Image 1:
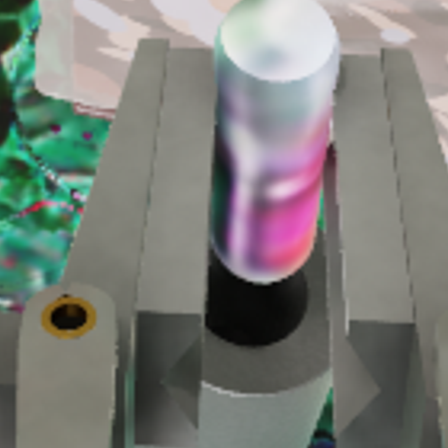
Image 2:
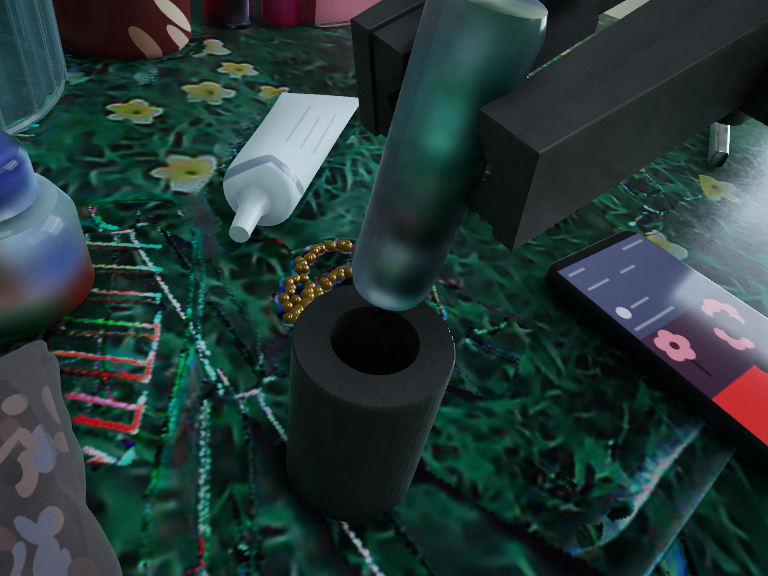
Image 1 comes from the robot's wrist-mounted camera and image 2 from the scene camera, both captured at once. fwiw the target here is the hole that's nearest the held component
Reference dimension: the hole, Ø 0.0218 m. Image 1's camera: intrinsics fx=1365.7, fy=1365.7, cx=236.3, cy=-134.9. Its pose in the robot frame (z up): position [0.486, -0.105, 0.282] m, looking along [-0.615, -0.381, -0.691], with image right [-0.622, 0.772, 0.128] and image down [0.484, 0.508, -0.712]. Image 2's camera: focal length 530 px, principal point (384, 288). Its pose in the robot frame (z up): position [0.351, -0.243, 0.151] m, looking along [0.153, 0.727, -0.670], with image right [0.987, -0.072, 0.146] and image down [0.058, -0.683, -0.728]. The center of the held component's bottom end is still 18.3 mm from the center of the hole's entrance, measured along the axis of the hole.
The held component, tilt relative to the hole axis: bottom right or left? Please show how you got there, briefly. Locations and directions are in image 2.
Bottom at (389, 282)
50 mm back along its center line: (471, 56)
If it were straight, that would be at (438, 44)
The difference has a component of 34.4 px right
At about 6.54 px/mm, that's 34.4 / 6.54 = 5.3 mm
Its rear end leans asin(5.3 / 50) = 6° that way, so its bottom points left
Answer: left

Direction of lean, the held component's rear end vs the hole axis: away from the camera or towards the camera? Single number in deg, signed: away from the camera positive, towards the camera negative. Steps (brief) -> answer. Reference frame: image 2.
If it were straight, the held component would be seen about 49° from end-on
It's seen about 47° from end-on
Its rear end leans 49 - 47 = 2° towards the camera, so its bottom points away from the camera
Answer: -2

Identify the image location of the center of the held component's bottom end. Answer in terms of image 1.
(261, 239)

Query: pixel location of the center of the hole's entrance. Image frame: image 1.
(249, 290)

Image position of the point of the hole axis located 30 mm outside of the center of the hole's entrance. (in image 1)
(273, 200)

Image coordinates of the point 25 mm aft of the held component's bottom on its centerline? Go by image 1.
(267, 162)

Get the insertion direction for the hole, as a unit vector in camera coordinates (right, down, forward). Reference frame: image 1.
[-0.13, 0.71, 0.69]

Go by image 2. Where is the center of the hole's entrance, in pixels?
(375, 338)

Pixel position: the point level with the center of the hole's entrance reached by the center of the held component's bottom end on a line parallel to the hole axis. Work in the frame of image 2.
(377, 338)

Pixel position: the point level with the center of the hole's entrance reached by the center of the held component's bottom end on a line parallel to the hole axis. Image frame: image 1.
(247, 292)
